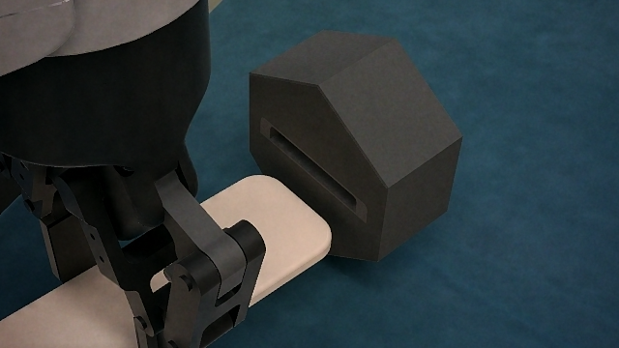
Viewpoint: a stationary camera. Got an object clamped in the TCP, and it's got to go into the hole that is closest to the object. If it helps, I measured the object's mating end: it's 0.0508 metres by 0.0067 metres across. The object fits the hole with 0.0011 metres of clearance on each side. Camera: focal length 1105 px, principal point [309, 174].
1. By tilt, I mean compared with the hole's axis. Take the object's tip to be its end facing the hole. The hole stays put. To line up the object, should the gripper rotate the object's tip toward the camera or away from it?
Rotate the tip 3.4° toward the camera.
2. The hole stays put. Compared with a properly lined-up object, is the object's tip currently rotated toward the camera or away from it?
The tip is rotated 3.4° away from the camera.
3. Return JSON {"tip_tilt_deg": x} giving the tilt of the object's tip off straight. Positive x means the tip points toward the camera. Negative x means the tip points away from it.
{"tip_tilt_deg": -3.4}
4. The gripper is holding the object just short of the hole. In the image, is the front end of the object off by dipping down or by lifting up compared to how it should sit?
down
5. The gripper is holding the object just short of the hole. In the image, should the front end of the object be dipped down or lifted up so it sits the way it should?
up
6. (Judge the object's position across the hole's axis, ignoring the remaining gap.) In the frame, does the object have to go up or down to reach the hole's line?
It has to go up in the frame.
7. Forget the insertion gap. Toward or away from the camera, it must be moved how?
Toward the camera
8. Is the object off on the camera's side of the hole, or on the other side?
the other side
